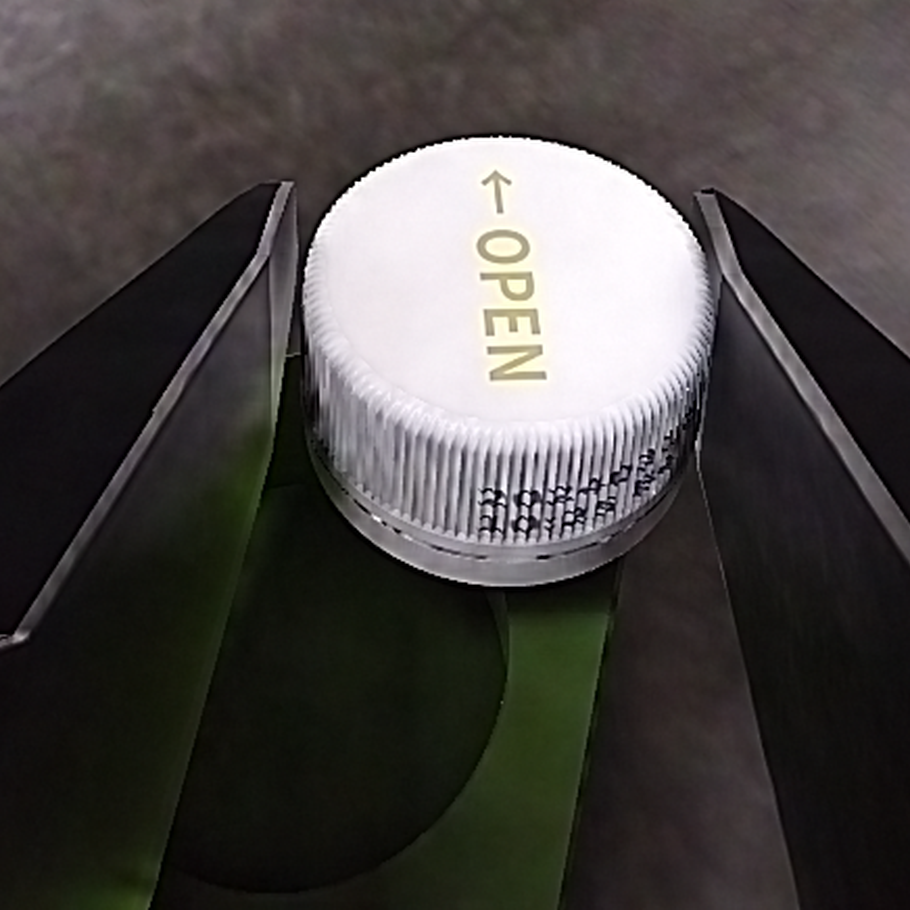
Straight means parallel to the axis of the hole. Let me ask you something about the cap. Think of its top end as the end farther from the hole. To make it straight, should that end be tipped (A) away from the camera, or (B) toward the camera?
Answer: B

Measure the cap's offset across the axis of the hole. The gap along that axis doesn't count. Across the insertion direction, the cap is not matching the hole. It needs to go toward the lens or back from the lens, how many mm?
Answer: Toward the lens, 13.4 mm.

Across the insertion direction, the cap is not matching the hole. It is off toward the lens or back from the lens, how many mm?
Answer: Back from the lens, 13.4 mm.

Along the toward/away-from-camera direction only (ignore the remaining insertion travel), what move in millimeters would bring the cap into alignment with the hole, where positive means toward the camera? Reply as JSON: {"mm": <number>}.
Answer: {"mm": 13.4}

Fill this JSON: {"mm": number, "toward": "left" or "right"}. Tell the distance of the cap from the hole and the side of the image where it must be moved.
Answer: {"mm": 16.0, "toward": "left"}

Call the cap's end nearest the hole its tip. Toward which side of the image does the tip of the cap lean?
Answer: Left

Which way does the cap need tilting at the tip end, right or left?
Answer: Right
